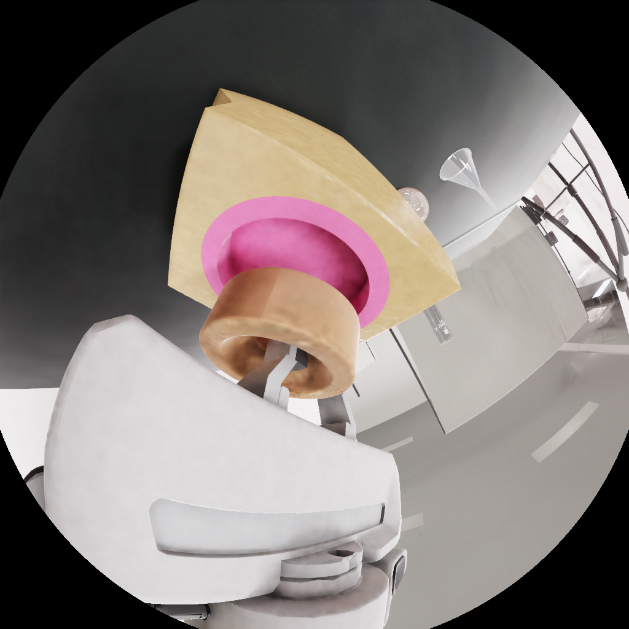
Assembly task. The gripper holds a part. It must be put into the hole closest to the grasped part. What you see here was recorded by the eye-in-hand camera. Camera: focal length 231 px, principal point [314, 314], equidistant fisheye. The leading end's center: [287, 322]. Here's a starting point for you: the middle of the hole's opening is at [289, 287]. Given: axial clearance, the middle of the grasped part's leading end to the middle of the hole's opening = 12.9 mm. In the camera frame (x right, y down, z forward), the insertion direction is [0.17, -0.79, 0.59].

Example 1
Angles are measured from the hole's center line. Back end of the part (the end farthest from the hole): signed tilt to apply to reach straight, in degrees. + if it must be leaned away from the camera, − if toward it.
3°
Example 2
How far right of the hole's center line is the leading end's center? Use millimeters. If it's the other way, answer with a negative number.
5
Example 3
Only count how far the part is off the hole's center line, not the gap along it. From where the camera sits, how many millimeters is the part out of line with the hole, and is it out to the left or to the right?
5 mm, to the right
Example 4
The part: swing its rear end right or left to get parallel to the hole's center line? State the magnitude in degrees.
1° right
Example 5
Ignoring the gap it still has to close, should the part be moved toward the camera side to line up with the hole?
Yes
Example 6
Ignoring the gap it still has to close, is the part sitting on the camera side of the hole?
No
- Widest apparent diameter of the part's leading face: 143 px
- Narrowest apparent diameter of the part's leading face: 87 px
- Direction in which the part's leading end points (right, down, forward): [0.17, -0.76, 0.63]
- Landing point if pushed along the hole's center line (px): [292, 304]
